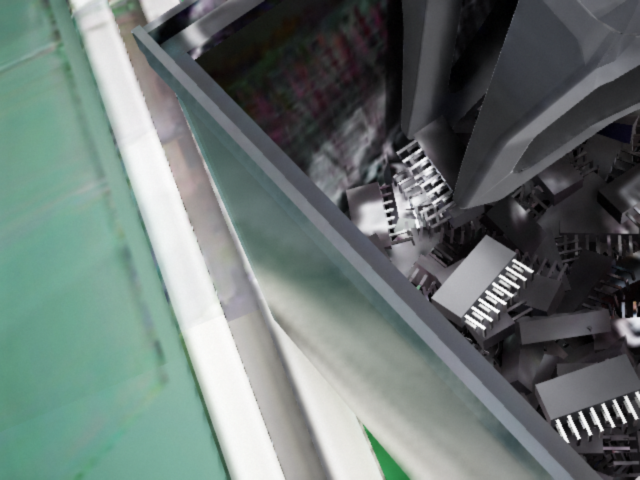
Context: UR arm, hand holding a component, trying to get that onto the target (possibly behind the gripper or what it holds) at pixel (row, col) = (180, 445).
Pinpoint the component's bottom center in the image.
(443, 170)

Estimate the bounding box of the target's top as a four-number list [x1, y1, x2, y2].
[408, 143, 484, 218]

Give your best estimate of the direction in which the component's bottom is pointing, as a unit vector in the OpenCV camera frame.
[0.21, 0.22, 0.95]

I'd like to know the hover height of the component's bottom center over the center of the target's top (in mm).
4 mm

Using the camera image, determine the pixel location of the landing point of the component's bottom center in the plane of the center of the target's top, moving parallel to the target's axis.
(444, 180)

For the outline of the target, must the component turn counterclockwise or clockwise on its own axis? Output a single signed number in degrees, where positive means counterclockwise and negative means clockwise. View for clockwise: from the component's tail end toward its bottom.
0

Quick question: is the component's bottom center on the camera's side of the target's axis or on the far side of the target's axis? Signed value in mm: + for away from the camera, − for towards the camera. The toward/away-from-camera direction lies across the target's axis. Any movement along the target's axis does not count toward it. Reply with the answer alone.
0

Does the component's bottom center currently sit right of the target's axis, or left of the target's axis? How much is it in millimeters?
0 mm

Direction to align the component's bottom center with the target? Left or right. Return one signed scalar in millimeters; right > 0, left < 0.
0

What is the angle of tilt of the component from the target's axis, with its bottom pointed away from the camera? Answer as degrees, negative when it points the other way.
18

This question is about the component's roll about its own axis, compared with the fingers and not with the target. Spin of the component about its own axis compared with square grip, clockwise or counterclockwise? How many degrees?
clockwise, 1 deg
